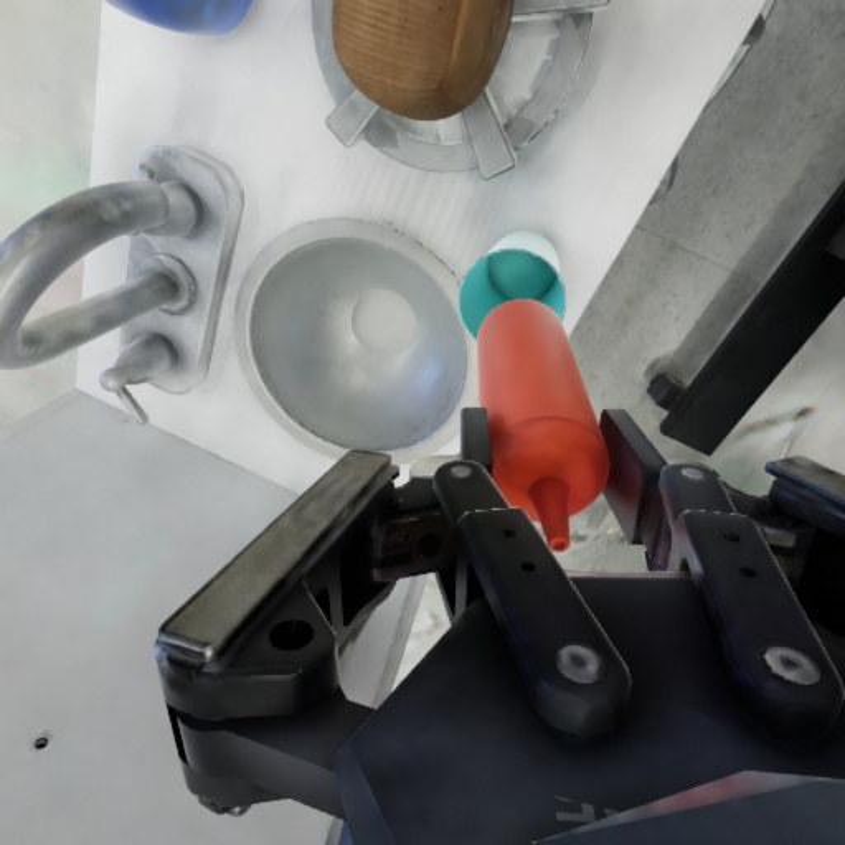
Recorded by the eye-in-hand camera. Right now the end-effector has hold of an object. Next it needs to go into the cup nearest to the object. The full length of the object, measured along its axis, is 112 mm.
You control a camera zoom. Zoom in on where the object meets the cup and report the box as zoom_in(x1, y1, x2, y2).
zoom_in(355, 200, 845, 690)
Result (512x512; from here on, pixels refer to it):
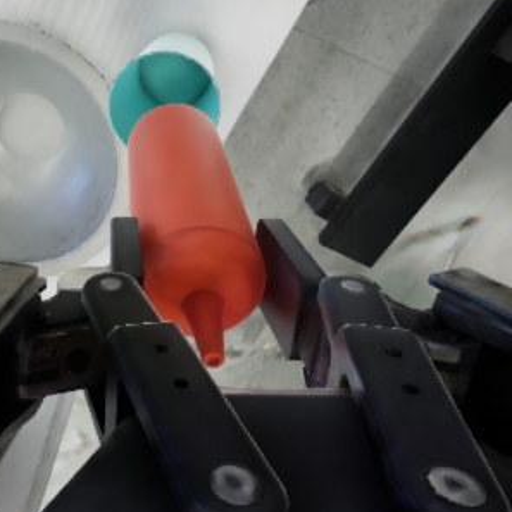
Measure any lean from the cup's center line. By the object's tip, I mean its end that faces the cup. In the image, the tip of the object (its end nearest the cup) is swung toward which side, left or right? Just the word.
left
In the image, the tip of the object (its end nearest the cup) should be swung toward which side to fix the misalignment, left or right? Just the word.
right
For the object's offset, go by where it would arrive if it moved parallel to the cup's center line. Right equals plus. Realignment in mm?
-7.8 mm
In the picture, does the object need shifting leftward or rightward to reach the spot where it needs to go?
It needs shifting leftward.
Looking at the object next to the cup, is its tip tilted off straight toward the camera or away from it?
Its tip is tilted off toward the camera.
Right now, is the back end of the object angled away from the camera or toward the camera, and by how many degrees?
Away from the camera, 3 degrees
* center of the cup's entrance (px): [162, 108]
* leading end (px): [172, 145]
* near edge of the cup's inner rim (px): [177, 54]
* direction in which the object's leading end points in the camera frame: [0.06, -0.55, 0.83]
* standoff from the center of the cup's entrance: 37.1 mm
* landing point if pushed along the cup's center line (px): [179, 115]
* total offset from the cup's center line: 7.9 mm
